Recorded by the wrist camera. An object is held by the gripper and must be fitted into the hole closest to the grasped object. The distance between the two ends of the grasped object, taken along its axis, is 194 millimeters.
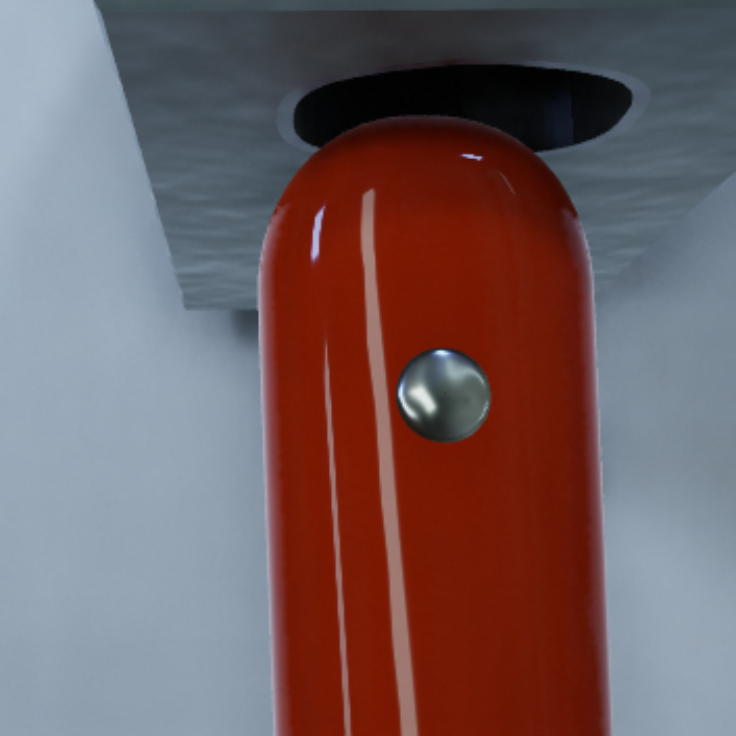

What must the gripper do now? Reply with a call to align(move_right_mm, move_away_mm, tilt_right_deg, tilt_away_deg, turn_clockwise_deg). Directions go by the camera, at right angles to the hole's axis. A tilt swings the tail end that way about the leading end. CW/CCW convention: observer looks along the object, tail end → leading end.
align(2.5, 2.0, 1, -1, 0)
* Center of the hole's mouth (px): (459, 116)
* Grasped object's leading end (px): (416, 124)
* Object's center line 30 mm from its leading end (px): (437, 675)
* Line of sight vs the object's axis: 70.3°
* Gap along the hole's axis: 1.1 mm
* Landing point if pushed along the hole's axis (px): (415, 106)
